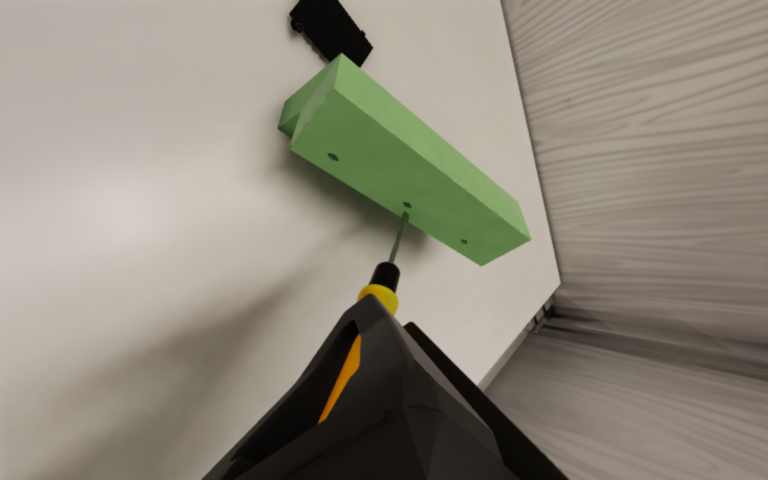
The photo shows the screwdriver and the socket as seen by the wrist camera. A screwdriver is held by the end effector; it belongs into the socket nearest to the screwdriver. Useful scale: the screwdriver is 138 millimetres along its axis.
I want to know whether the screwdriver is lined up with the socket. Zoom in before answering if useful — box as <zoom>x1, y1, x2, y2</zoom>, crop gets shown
<zoom>350, 170, 450, 270</zoom>
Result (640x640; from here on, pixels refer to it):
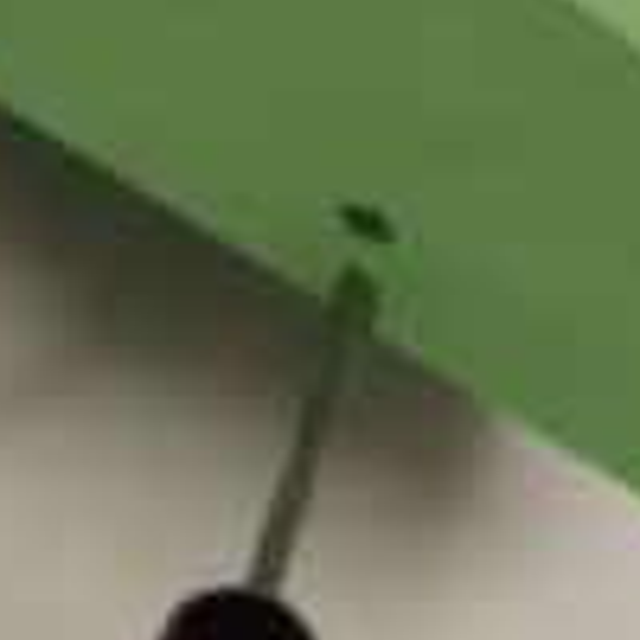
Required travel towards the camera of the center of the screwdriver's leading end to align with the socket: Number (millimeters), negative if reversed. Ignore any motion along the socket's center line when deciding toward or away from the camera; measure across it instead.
+0.2
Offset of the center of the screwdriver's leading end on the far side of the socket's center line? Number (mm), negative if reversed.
+0.2
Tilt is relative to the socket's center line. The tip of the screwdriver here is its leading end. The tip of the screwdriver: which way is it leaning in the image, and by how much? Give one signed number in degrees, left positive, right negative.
-12°
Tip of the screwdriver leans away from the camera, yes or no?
Yes
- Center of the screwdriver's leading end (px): (364, 277)
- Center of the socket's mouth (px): (365, 223)
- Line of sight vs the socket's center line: 44°
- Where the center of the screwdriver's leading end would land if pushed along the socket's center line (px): (361, 225)
